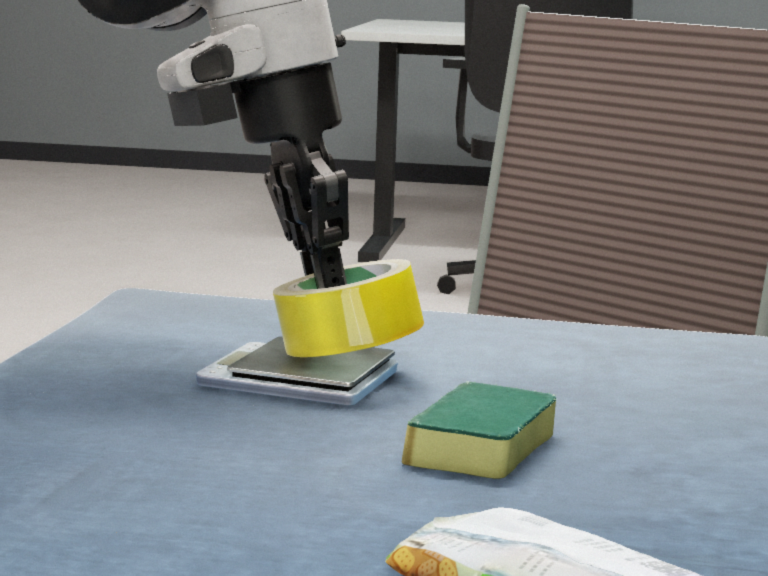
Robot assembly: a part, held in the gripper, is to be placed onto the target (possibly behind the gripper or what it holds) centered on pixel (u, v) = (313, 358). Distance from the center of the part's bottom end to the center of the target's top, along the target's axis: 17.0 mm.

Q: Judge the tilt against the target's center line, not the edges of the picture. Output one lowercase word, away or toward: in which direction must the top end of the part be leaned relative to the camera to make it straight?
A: toward
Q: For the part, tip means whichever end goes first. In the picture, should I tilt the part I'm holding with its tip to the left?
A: Yes
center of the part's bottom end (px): [355, 337]
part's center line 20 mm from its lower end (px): [350, 310]
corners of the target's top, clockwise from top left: [224, 367], [277, 335], [397, 349], [352, 383]
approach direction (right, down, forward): [-0.03, 0.97, 0.22]
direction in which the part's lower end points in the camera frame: [0.20, 0.97, 0.16]
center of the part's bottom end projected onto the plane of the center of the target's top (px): [355, 359]
